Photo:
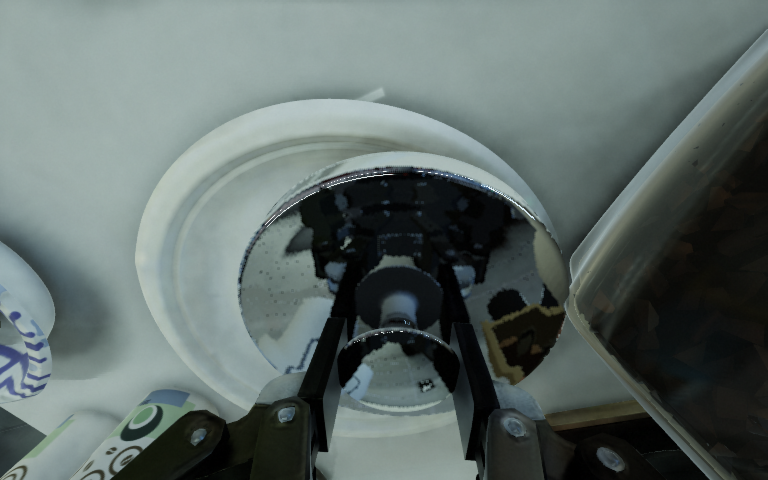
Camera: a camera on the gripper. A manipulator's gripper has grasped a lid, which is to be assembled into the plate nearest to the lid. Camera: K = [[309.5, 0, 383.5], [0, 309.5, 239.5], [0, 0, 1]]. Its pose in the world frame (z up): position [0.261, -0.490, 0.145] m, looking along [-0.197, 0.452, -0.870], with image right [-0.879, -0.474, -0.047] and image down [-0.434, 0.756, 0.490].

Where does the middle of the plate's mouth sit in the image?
[350, 324]

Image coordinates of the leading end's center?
[398, 299]

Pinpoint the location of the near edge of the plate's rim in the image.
[363, 136]

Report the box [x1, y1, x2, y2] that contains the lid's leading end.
[251, 152, 554, 390]

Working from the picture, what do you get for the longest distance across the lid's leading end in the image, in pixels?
304 px

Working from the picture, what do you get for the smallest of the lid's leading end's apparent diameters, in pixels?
238 px

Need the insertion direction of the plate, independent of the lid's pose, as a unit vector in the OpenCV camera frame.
[0.05, -0.49, 0.87]

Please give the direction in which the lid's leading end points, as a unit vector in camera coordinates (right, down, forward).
[0.05, -0.51, 0.86]

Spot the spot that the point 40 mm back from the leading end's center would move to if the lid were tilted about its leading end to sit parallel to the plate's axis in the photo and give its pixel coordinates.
[398, 379]

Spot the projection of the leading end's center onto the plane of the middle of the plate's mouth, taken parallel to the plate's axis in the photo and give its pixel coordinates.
[398, 274]

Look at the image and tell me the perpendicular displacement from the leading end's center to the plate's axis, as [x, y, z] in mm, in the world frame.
[6.4, 42.9, 0.0]

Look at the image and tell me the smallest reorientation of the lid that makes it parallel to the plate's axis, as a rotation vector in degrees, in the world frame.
[1, 0, 0]

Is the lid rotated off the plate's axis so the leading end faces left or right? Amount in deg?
0 deg

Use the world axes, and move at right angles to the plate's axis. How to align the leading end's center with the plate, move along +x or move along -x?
+x

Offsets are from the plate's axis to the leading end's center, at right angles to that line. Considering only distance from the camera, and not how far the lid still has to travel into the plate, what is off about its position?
It is too close to the camera

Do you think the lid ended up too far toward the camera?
Yes

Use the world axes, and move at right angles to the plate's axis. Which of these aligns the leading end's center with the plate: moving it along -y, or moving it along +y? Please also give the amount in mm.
+y, 42.9 mm

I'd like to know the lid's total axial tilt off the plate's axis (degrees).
1 deg
